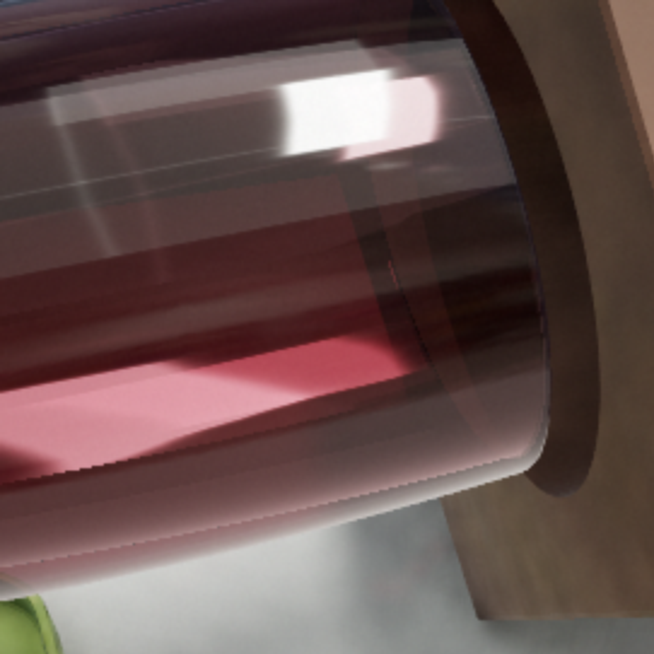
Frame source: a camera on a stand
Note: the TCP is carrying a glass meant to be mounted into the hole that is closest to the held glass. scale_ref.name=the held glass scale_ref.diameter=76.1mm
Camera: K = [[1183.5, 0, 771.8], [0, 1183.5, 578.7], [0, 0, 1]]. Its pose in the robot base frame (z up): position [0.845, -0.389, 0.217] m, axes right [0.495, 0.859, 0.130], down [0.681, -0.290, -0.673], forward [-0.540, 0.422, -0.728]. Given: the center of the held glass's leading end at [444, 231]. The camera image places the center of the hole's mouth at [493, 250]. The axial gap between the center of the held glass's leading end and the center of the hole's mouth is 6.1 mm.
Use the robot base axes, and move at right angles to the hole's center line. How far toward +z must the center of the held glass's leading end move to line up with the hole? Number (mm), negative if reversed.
-1.8
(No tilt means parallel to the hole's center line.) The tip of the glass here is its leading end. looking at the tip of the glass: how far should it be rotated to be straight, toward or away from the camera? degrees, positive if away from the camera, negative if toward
-2°
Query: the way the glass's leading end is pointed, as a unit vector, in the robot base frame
[-0.04, 1.00, 0.01]
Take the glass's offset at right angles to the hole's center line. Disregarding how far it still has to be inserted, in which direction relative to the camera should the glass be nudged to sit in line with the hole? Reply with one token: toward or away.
toward
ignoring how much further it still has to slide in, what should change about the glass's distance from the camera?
make it closer
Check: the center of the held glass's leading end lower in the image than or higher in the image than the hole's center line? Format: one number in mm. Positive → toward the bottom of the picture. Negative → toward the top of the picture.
-4.0
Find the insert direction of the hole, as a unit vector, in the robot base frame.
[0.00, 1.00, 0.00]
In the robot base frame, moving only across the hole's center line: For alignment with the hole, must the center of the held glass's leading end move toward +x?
Yes
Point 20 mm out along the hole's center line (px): [362, 274]
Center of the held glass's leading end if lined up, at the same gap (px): [455, 257]
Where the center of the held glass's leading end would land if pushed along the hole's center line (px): [482, 225]
